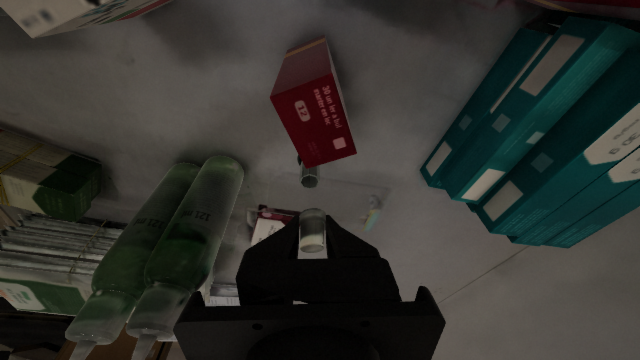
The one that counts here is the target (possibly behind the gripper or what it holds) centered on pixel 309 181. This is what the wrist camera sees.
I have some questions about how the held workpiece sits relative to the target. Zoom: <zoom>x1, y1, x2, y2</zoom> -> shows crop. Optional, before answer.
<zoom>250, 150, 360, 260</zoom>
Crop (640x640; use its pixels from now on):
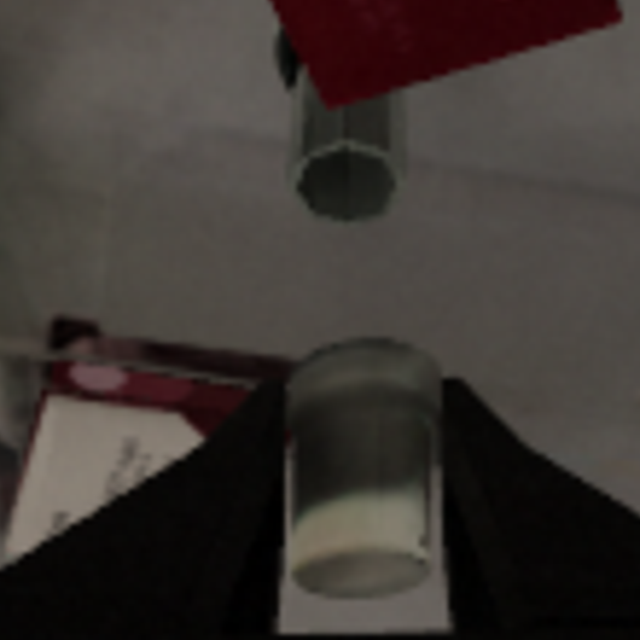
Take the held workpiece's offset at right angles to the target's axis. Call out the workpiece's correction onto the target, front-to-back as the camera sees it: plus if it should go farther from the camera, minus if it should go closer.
-17.6 mm
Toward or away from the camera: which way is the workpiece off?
Away from the camera
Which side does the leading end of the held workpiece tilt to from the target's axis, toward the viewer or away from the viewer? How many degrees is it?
11.4° toward
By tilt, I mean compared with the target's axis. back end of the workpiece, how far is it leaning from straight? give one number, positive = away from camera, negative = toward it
+11.4°
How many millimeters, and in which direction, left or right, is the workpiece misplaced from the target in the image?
2.9 mm, right
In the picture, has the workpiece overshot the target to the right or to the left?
It has overshot to the right.
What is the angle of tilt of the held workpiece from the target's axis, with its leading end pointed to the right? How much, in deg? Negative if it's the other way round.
0.5
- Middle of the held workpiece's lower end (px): (364,373)
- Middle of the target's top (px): (347,185)
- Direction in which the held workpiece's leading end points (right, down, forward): [-0.01, -0.79, 0.61]
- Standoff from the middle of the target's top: 20.2 mm
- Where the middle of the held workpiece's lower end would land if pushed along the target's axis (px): (365,271)
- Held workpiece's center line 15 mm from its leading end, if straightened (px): (364,460)
